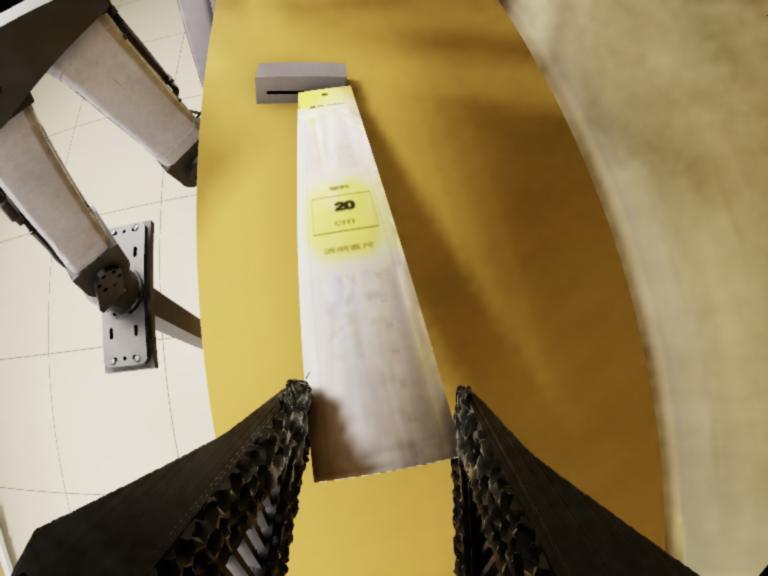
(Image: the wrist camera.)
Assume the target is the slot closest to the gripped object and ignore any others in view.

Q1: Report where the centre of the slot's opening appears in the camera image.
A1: [293, 92]
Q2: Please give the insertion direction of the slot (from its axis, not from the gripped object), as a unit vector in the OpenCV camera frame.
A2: [-0.10, -0.85, 0.52]
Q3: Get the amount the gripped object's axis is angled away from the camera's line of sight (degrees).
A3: 19°
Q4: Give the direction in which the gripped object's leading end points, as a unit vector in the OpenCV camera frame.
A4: [-0.17, -0.75, 0.64]
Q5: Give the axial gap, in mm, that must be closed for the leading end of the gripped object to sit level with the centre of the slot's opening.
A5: 2.0 mm
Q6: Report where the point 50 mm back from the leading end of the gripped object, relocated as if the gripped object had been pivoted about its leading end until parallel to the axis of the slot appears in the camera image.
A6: [323, 127]
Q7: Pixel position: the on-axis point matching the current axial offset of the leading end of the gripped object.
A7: [292, 93]
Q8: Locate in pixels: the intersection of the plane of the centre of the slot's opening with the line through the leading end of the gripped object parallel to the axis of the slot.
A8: [324, 88]
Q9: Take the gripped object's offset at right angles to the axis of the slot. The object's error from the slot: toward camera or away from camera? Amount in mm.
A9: Toward camera, 5.1 mm.
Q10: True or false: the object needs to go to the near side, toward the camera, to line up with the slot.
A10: False
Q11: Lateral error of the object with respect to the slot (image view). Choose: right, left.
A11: Right
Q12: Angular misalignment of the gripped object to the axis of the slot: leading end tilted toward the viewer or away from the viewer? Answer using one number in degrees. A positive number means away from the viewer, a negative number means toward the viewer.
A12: 10
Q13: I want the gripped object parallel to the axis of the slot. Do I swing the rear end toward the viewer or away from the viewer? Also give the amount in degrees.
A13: Away, 10°
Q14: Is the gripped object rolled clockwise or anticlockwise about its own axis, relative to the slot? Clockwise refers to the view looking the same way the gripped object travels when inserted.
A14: Anticlockwise
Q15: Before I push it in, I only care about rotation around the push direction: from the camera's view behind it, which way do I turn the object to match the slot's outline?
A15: Clockwise
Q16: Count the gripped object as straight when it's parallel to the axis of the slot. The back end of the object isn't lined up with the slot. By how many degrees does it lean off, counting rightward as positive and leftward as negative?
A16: +2°
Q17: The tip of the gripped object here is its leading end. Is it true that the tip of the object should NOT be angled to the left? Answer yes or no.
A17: yes
